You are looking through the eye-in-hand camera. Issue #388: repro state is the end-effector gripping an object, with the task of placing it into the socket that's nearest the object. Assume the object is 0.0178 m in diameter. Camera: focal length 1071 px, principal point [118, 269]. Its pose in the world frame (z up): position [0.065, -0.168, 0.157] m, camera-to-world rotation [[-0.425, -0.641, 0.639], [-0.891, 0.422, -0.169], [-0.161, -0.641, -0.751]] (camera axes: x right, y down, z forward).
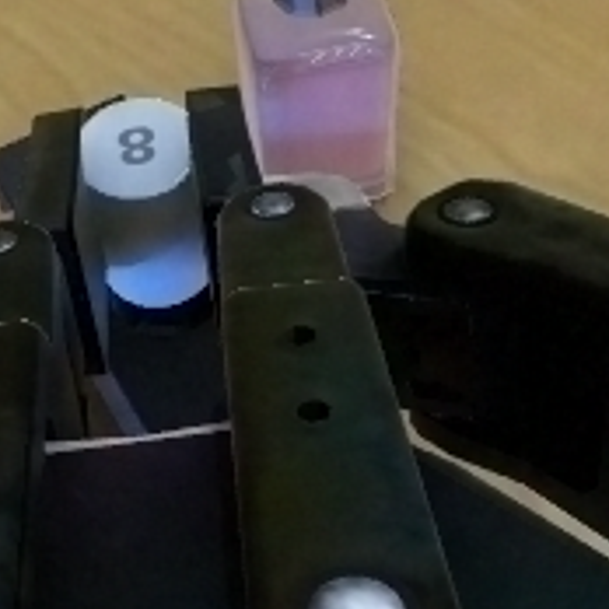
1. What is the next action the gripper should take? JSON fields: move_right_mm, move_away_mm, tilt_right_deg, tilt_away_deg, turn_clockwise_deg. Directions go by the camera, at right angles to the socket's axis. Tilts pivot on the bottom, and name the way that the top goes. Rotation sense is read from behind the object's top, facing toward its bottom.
{"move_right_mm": 0.4, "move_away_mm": 3.4, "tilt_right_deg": 0, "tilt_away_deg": 9, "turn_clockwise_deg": 0}
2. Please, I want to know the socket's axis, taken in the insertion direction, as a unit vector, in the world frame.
[0.00, 0.00, -1.00]
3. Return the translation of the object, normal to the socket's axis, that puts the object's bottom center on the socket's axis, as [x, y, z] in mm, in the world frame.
[3.1, -1.5, 0.0]
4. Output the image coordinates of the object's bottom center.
[159, 257]
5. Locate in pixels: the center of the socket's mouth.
[168, 288]
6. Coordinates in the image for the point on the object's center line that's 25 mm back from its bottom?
[139, 157]
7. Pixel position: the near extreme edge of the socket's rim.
[177, 333]
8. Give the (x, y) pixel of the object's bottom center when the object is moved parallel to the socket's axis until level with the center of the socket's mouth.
[169, 304]
